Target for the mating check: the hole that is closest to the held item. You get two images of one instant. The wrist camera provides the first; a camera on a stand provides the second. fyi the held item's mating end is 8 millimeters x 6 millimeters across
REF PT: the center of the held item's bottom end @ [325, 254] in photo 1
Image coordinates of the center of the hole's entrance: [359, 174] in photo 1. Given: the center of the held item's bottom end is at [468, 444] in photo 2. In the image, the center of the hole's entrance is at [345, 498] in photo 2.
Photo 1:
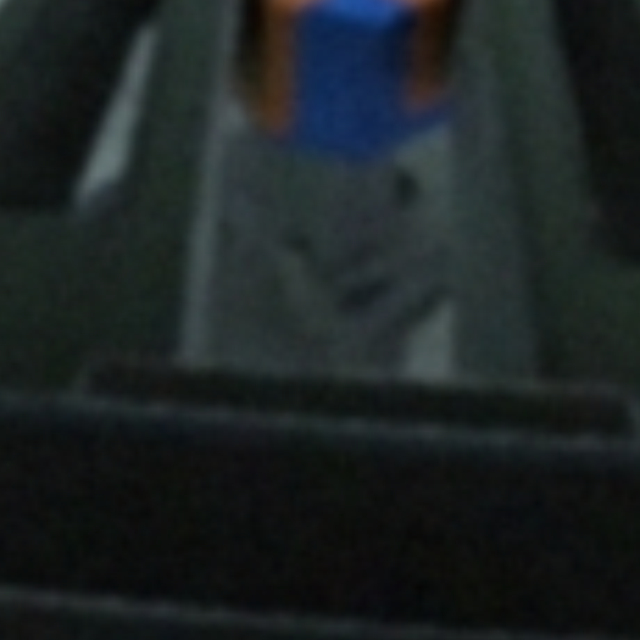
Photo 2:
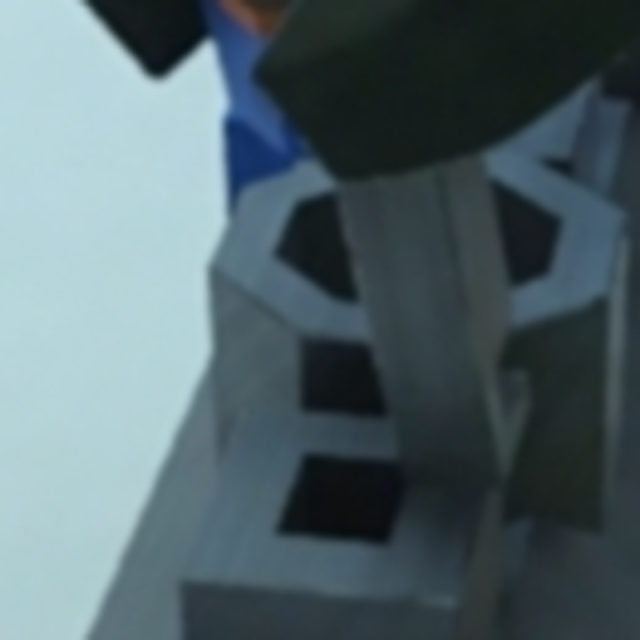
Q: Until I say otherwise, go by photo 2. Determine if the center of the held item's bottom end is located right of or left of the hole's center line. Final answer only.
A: right
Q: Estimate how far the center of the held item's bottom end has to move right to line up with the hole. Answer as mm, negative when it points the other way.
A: -7.2
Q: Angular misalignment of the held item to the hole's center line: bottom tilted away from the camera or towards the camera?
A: away
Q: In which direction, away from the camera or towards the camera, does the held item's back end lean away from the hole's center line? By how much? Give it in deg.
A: 8 degrees towards
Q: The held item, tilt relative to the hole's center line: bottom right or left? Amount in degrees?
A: 9 degrees right
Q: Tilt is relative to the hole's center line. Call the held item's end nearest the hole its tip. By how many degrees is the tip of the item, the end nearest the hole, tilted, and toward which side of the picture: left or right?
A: 9° to the right
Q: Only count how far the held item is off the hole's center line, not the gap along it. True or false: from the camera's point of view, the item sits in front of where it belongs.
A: False
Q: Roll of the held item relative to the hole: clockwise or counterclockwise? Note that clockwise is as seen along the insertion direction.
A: clockwise
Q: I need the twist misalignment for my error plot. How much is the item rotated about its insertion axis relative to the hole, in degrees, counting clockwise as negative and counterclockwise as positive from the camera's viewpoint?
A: -5°
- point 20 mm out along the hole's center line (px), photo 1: [373, 79]
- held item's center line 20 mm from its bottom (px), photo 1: [337, 112]
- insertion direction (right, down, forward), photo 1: [-0.04, 0.38, 0.92]
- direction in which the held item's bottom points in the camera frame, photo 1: [-0.05, 0.57, 0.82]
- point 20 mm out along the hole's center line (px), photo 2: [337, 193]
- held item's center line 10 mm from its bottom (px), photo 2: [441, 313]
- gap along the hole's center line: 1.7 mm
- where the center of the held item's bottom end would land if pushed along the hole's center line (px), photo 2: [468, 468]
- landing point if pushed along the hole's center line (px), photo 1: [324, 260]
